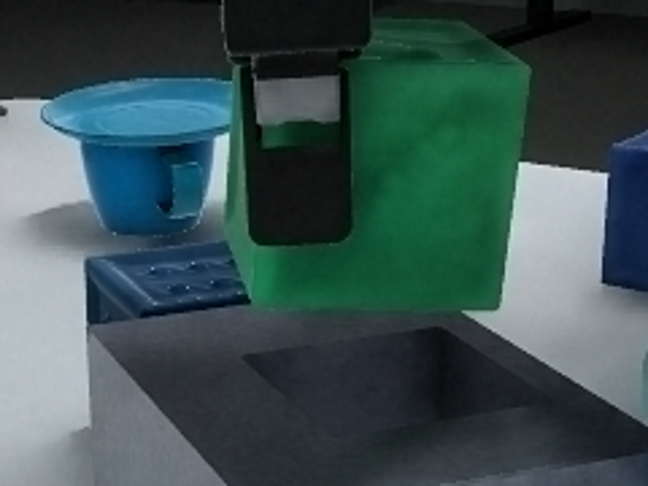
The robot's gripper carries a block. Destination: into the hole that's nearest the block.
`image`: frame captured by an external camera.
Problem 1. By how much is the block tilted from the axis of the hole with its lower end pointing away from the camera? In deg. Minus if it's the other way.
1
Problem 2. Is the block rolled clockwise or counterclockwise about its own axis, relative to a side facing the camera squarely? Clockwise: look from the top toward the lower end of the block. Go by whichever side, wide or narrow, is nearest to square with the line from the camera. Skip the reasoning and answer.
counterclockwise
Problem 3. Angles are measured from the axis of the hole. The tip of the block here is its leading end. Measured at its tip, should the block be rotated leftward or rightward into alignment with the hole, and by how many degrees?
Rightward, 4°
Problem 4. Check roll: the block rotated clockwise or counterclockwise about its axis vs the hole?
clockwise
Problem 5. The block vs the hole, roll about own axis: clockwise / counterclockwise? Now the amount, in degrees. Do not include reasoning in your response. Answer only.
clockwise, 14°
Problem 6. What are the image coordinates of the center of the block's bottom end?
(353, 272)
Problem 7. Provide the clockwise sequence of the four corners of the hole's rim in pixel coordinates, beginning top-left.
(238, 355), (440, 326), (556, 401), (330, 438)
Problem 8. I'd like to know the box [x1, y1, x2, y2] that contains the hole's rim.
[238, 326, 556, 438]
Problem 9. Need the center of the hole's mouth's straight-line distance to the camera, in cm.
37.6 cm
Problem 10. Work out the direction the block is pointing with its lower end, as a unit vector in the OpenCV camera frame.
[-0.05, 0.94, 0.35]
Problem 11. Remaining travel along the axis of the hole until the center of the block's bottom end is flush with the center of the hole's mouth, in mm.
26.0 mm
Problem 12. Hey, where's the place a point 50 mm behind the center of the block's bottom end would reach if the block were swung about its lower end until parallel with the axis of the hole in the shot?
(355, 51)
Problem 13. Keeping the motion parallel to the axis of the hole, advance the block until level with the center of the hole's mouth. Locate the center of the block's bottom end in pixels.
(352, 378)
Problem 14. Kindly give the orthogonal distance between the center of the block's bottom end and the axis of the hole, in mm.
8.8 mm
